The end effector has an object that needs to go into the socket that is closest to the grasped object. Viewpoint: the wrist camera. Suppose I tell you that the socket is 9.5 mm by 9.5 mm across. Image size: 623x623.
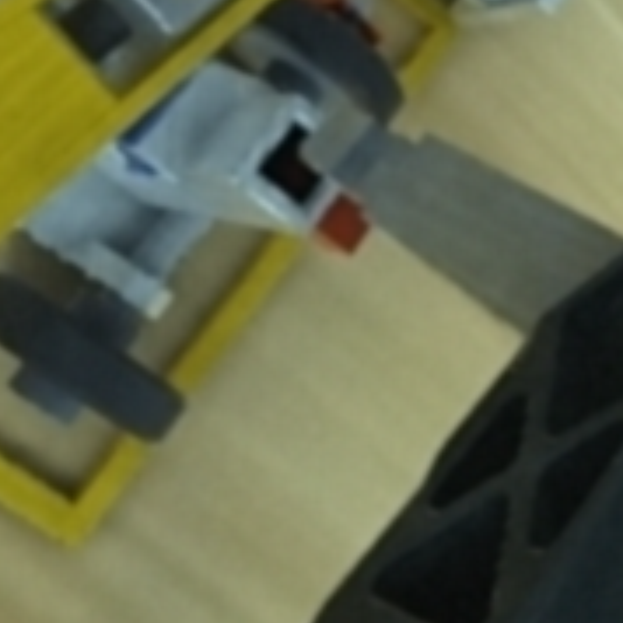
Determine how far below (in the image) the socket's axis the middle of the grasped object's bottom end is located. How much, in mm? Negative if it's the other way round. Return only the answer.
-4

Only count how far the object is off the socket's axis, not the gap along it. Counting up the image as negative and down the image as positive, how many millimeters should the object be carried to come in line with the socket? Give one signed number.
+4 mm

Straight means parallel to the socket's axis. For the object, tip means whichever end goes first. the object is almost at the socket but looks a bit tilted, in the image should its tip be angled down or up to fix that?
its tip should be angled down.

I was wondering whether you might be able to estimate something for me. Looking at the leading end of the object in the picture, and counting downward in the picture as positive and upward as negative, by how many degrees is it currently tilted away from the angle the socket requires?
-13°

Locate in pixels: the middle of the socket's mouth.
[301, 163]

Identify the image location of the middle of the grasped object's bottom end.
[331, 139]

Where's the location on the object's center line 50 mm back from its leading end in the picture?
[506, 251]

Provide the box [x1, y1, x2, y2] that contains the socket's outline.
[252, 114, 347, 213]

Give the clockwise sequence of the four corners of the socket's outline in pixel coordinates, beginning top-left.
[297, 114], [347, 155], [304, 213], [252, 172]

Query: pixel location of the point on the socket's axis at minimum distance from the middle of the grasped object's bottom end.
[329, 165]

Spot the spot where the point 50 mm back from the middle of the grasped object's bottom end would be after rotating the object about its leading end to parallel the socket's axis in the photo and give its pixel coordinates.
[506, 142]

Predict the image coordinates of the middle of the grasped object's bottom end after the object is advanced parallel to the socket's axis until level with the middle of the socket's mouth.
[303, 138]
